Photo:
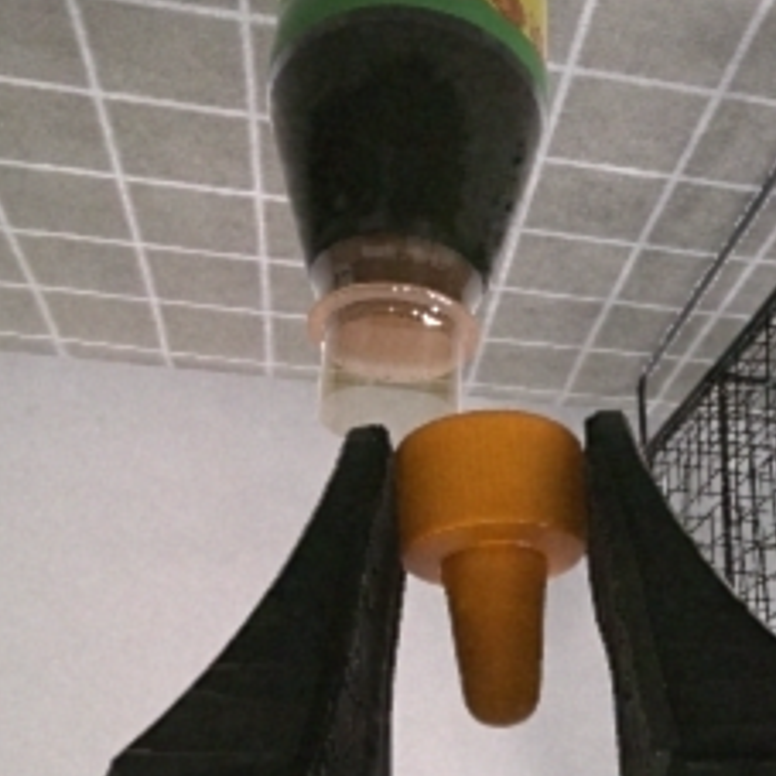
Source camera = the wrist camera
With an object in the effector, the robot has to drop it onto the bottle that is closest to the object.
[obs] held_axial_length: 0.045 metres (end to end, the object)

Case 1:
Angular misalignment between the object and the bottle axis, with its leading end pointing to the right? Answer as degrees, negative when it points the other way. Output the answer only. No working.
-4
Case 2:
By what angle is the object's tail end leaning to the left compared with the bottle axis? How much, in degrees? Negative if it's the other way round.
-4
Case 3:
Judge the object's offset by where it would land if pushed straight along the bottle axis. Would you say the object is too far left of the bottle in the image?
No
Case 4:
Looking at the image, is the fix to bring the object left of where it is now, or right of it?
The fix is to bring it left.
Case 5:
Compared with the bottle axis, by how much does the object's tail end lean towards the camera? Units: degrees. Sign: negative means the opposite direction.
4
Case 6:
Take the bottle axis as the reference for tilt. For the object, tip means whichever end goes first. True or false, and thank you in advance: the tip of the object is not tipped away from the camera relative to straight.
False
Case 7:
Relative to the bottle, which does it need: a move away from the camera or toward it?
away
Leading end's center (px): (487, 456)
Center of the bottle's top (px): (393, 348)
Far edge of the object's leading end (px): (482, 498)
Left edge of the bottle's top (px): (320, 344)
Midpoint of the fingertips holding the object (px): (489, 469)
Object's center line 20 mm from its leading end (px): (494, 570)
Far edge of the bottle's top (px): (394, 382)
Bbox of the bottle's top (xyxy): [320, 309, 464, 382]
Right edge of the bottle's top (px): (465, 352)
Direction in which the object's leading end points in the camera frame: [-0.06, -0.91, 0.41]
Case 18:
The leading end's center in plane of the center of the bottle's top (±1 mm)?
No
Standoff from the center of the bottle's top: 24.9 mm
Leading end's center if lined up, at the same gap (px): (385, 474)
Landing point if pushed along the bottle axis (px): (490, 326)
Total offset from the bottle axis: 19.6 mm
